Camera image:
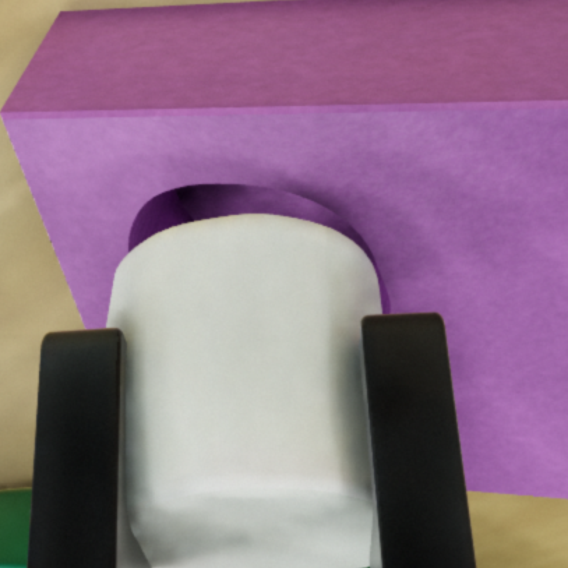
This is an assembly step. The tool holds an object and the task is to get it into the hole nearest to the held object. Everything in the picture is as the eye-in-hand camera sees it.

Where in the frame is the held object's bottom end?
[248, 271]
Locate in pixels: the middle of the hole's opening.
[254, 285]
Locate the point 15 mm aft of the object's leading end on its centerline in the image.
[251, 406]
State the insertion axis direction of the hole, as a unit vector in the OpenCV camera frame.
[0.24, -0.65, 0.72]
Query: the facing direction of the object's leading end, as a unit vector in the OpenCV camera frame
[0.00, -0.84, 0.55]
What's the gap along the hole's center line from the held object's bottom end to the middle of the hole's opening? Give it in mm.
6.4 mm
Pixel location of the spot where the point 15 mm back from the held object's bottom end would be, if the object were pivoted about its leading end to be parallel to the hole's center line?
[215, 382]
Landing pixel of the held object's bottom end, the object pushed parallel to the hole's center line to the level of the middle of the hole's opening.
[260, 230]
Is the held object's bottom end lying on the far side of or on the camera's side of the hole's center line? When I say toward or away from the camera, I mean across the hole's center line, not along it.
camera's side
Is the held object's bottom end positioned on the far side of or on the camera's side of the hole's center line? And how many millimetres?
8.9 mm to the camera's side
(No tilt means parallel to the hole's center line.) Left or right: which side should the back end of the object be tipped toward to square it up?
Left
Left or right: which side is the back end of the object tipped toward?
Right
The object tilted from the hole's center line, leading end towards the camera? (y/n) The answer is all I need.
yes
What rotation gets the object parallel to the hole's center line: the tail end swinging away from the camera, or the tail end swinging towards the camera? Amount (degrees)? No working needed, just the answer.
13° towards
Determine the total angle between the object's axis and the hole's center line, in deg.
20
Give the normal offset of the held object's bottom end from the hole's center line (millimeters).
9.0
